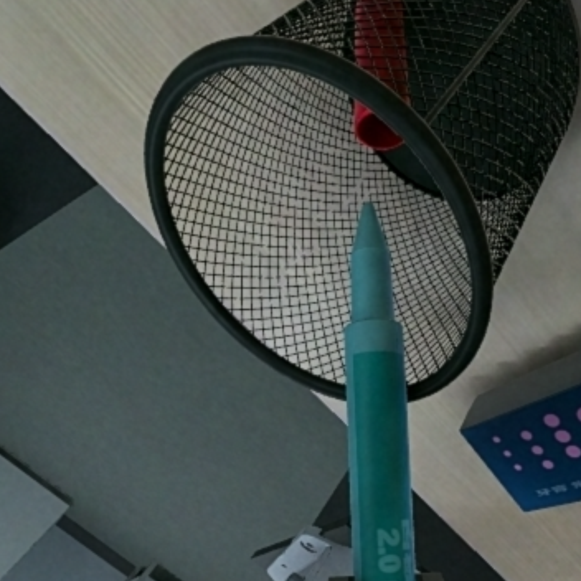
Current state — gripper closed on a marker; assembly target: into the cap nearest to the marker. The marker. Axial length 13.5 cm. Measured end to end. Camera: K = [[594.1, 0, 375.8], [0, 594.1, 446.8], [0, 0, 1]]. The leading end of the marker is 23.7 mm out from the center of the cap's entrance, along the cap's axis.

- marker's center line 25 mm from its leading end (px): (371, 291)
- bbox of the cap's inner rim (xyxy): [358, 111, 406, 147]
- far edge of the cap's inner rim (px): (383, 147)
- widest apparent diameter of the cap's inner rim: 48 px
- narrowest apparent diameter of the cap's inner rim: 36 px
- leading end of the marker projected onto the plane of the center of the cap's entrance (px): (366, 131)

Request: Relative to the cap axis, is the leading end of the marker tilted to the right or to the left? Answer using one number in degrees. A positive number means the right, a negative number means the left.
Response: -1

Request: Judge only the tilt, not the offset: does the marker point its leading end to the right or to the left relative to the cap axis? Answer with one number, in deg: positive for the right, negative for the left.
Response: -1

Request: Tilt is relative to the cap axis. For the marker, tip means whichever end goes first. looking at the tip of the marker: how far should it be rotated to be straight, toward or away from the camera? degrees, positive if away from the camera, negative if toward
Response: +7°

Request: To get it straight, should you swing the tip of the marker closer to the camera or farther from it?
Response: farther
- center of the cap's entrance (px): (382, 130)
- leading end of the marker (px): (368, 204)
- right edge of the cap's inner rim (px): (407, 129)
